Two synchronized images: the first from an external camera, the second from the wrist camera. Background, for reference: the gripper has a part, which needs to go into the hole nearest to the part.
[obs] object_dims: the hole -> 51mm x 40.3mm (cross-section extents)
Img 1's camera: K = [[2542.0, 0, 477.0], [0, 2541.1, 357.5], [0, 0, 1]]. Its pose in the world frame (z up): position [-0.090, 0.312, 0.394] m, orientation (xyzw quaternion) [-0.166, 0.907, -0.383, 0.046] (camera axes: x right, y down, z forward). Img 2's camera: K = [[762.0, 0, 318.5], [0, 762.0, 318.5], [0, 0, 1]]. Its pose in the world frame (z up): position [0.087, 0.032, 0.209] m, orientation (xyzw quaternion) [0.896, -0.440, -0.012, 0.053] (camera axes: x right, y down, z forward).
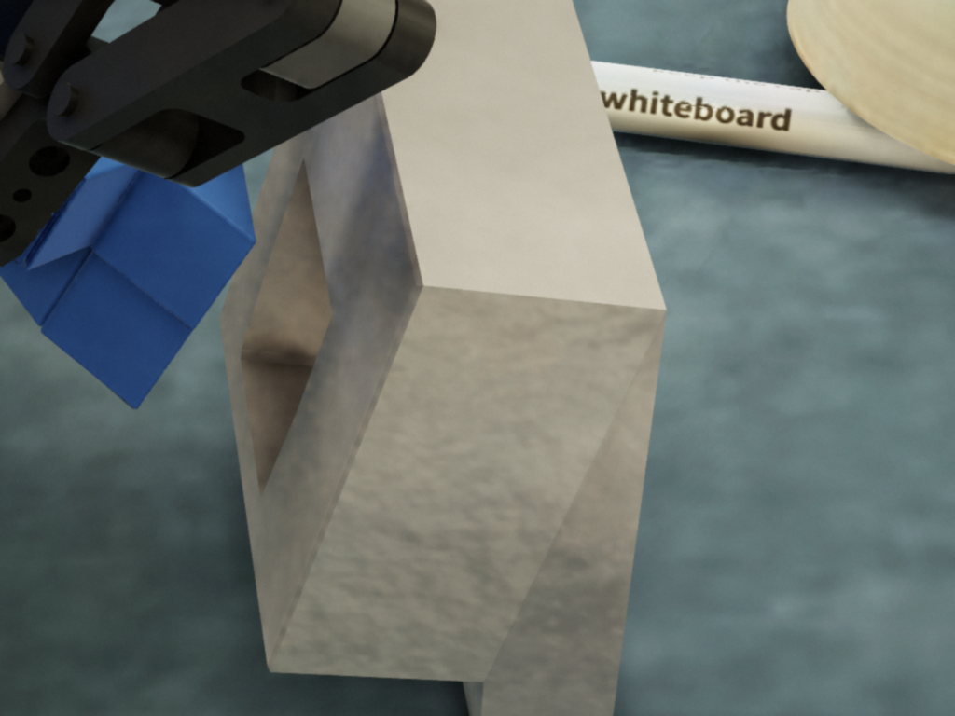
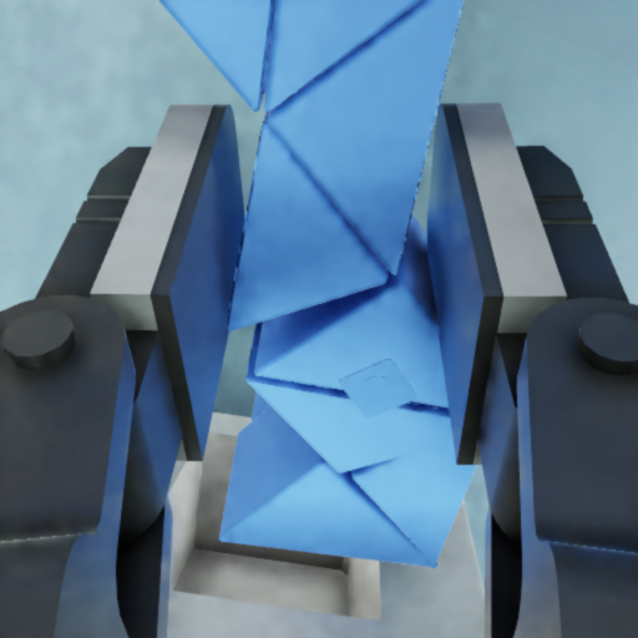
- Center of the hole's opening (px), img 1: (282, 332)
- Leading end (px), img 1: (189, 266)
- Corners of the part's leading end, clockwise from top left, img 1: (239, 119), (264, 237), (140, 413), (121, 292)
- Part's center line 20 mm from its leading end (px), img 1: (90, 235)
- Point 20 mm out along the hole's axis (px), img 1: (175, 323)
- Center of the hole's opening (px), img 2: (272, 509)
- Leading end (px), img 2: (338, 450)
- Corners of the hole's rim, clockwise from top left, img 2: (194, 429), (374, 456), (381, 621), (129, 584)
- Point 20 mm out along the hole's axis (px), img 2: (285, 416)
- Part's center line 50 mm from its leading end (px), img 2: (383, 194)
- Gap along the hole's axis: 1.75 cm
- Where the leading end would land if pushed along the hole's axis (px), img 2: (324, 532)
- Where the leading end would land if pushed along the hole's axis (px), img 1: (282, 275)
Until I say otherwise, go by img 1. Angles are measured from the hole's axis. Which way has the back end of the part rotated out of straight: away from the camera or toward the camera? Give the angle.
Toward the camera, 12°
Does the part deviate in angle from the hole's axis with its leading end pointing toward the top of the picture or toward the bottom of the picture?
Down
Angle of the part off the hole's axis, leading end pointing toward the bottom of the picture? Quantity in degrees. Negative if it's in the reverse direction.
11
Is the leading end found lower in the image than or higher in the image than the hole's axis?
Higher
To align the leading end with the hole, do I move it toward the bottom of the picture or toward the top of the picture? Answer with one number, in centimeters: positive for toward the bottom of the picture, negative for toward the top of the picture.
1.04
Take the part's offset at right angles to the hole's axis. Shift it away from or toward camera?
Toward
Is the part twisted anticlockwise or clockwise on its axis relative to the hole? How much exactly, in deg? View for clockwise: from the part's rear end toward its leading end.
Anticlockwise, 2°
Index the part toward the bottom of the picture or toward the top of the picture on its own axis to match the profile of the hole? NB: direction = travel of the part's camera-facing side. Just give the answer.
Down
